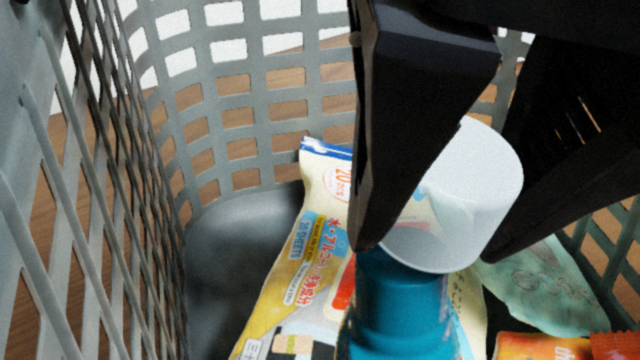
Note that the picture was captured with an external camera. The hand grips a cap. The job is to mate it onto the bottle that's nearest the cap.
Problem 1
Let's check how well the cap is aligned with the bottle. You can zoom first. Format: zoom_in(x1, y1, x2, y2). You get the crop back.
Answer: zoom_in(280, 30, 530, 280)
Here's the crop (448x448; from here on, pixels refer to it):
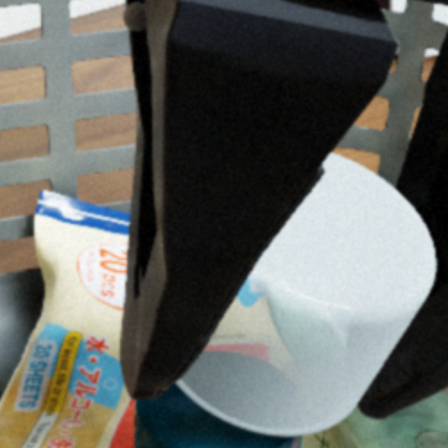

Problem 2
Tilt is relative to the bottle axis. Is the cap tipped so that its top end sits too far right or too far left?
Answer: right

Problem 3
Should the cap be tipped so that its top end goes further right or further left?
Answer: left

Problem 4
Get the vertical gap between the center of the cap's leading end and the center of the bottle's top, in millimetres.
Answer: 9.2 mm

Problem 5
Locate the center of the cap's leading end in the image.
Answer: (257, 348)

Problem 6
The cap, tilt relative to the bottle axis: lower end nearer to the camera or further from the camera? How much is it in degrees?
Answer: further, 8.6 degrees

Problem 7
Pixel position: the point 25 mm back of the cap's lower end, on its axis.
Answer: (318, 230)

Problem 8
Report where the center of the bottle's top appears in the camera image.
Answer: (219, 397)

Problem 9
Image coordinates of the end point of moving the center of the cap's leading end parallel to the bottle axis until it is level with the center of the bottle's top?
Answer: (253, 395)

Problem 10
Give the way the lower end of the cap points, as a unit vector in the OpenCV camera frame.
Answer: [-0.23, 0.68, 0.69]

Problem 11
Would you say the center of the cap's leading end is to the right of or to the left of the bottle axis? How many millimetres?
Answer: right, 5.1 mm
